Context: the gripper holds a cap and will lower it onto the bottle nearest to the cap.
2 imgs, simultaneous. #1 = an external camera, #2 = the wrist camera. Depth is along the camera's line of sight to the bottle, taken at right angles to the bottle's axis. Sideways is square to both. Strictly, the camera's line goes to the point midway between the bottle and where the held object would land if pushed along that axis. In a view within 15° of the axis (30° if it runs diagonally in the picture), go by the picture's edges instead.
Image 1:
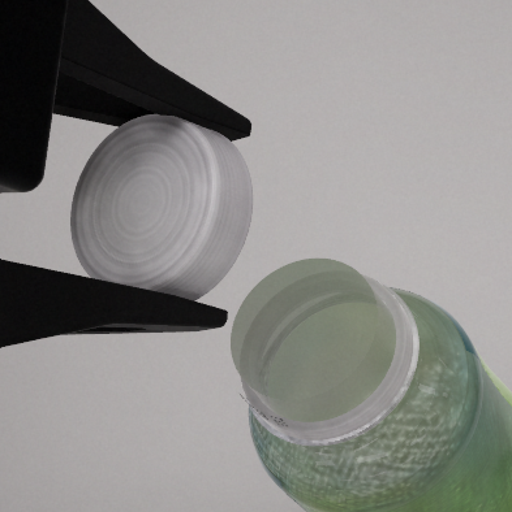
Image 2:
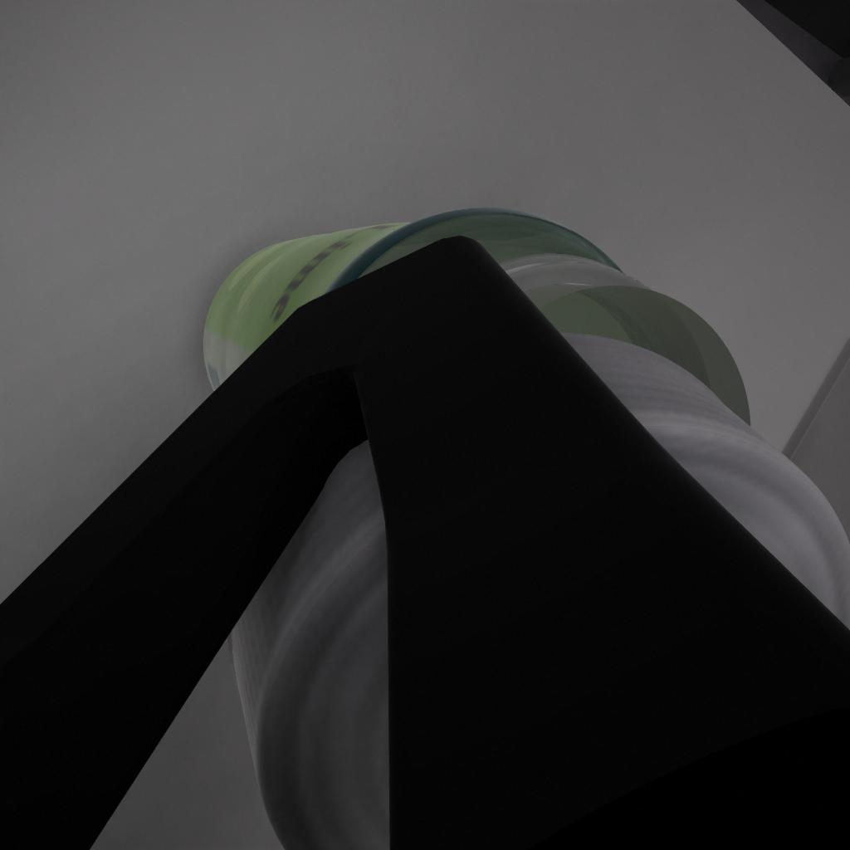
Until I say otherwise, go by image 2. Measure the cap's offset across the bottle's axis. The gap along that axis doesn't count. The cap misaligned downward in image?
Yes
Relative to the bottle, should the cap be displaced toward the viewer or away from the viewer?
Away from the viewer
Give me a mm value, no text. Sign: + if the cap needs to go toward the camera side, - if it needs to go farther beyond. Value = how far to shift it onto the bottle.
-18.3
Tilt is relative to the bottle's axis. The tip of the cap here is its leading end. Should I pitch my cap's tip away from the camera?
Yes.
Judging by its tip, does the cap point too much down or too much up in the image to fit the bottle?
up
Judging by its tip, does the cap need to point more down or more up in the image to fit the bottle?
down
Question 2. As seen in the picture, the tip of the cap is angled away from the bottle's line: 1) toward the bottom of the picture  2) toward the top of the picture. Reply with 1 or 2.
2
